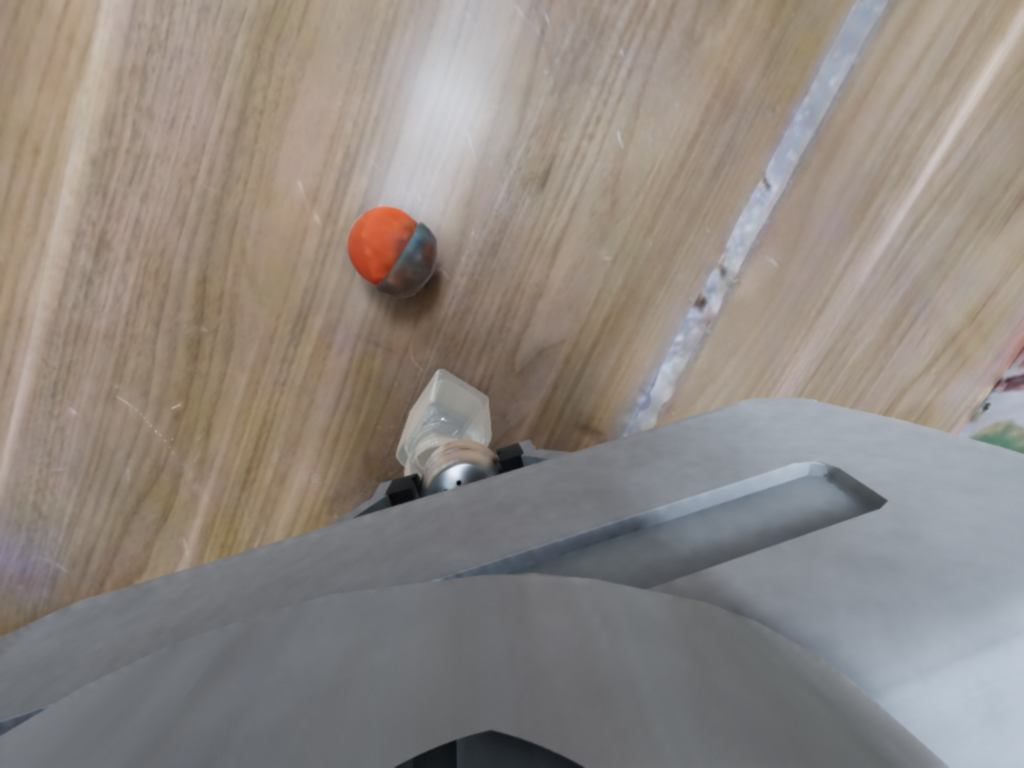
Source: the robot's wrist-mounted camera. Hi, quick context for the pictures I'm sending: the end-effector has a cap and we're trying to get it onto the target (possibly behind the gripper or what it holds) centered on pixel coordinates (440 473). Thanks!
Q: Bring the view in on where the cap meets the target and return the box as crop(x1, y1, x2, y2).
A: crop(370, 340, 590, 560)
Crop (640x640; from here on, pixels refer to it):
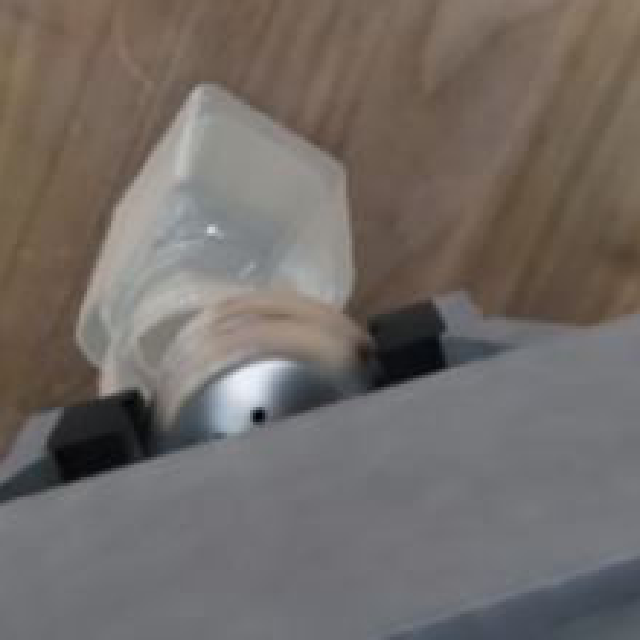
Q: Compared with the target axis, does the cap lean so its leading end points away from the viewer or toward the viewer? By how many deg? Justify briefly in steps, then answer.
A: Leading end at (270, 401)
10 mm back along its center line: (270, 429)
If it were straight, that would be at (270, 438)
The difference has a component of 8.6 px toward the viewer
At about 6.75 px/mm, that's 8.6 / 6.75 = 1.3 mm
Its tail end leans asin(1.3 / 10) = 7° that way, so its leading end points away from the viewer
Answer: Away, 7°
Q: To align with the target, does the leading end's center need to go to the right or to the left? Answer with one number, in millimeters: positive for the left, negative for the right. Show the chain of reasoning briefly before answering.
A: Leading end at (270, 401), target at (206, 388)
Gap along the axis ≈ 5.0 mm
Pushed straight on, it lands at (270, 384)
Its miss has a component of 64.0 px to the right
Scale that way ≈ 6.9 px/mm
Offset = 64.0 / 6.9 = 9.3 mm
Answer: +9.3
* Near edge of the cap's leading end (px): (278, 289)
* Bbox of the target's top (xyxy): [100, 292, 308, 478]
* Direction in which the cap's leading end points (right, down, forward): [-0.14, -0.12, 0.98]
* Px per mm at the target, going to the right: 7.0
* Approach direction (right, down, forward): [-0.13, -0.25, 0.96]
